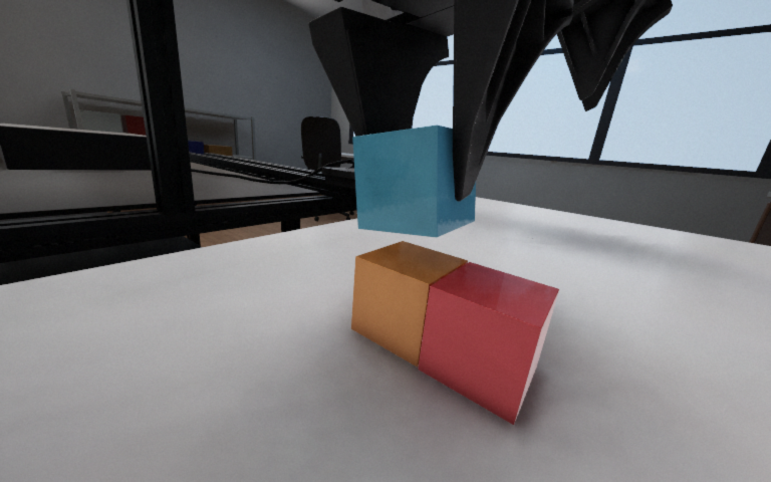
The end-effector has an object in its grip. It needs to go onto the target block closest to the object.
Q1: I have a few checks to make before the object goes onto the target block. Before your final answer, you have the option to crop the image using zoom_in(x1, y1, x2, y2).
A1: zoom_in(290, 70, 540, 320)
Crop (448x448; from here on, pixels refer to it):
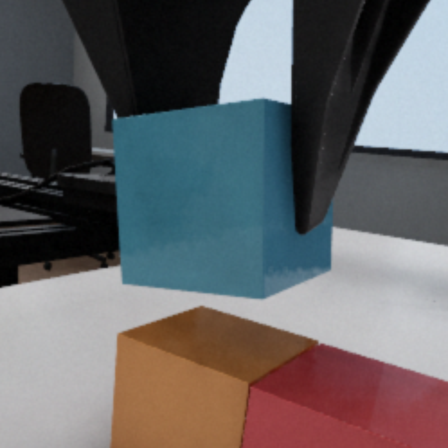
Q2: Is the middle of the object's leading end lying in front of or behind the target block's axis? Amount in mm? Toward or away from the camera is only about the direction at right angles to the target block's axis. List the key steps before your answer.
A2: Leading end at (229, 277), target block at (221, 336)
Gap along the axis ≈ 16.6 mm
Pushed straight on, it lands at (221, 336)
Its miss has a component of 0.2 px away from the viewer
Scale that way ≈ 1.26 px/mm
Offset = 0.2 / 1.26 = 0.2 mm
Final answer: behind, 0.2 mm
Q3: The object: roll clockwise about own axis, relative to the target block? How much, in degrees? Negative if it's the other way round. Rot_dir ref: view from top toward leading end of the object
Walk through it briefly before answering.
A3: Across its leading end, its midline runs from (168, 272) to (301, 283)
Matched to the target block, that would run from (169, 272) to (301, 284)
So it's rolled about 1° anticlockwise
Final answer: -1
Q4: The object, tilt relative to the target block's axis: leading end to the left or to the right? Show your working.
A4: Leading end at (229, 277)
30 mm back along its center line: (227, 158)
If it were straight, that would be at (244, 158)
The difference has a component of 16.3 px to the left
At about 4.09 px/mm, that's 16.3 / 4.09 = 4.0 mm
Its top leans asin(4.0 / 30) = 8° that way, so its leading end points to the right
Final answer: right
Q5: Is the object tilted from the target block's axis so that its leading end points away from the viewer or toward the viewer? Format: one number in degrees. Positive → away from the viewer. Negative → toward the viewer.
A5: -3
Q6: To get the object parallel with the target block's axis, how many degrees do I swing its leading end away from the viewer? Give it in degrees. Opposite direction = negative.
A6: +3
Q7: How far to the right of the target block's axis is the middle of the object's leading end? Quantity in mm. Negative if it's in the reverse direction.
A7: +0.2
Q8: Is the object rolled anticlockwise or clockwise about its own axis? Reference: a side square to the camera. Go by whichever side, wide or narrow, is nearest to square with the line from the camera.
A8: clockwise
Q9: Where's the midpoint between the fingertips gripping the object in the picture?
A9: (228, 225)
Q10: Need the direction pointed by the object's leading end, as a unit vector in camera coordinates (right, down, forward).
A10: [0.04, 0.97, 0.23]
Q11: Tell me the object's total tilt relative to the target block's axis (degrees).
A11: 8°
